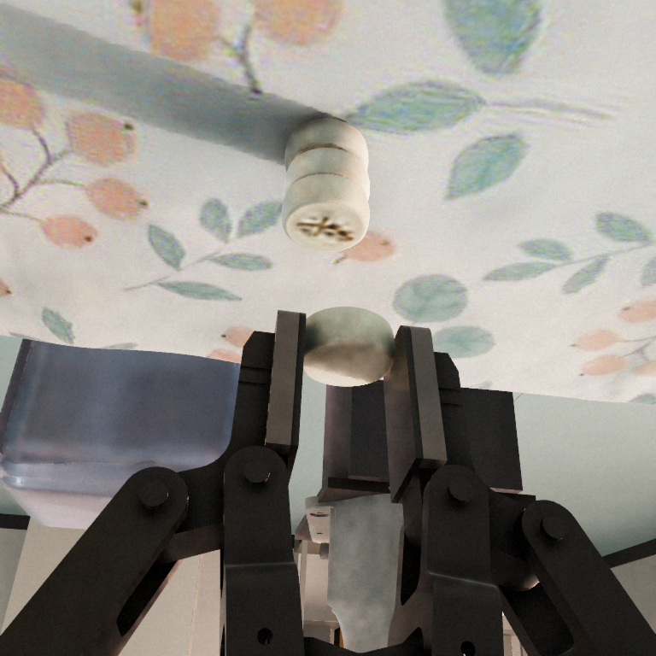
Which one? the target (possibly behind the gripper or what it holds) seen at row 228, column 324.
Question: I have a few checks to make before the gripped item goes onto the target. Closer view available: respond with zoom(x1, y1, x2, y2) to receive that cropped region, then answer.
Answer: zoom(230, 140, 490, 400)
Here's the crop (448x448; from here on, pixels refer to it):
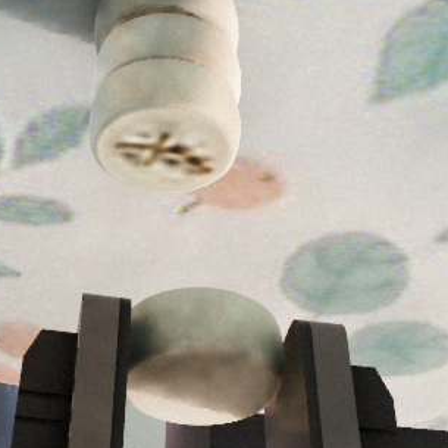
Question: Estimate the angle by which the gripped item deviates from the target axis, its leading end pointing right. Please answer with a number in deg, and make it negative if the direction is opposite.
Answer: -1
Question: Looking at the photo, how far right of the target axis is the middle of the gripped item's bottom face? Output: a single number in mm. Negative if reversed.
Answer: 6.7
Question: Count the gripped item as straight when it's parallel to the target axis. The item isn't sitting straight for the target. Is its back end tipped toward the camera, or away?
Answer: Toward
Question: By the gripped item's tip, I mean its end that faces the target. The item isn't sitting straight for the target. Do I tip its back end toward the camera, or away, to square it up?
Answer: Away
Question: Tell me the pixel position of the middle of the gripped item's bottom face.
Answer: (199, 329)
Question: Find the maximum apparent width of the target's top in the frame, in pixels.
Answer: 147
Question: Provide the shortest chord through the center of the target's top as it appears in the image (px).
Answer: 91
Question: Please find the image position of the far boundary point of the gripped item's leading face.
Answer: (196, 371)
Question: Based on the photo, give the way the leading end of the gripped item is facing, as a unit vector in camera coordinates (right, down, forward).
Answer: [0.03, -0.83, 0.55]
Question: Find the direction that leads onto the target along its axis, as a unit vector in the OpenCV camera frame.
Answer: [0.04, -0.87, 0.49]
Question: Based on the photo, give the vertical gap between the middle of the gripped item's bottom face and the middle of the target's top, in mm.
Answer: 32.3
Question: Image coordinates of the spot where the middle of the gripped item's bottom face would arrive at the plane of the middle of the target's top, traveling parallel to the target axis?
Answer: (204, 155)
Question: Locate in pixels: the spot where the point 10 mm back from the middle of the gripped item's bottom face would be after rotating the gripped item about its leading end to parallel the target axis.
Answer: (197, 390)
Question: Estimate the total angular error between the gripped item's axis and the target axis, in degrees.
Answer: 4
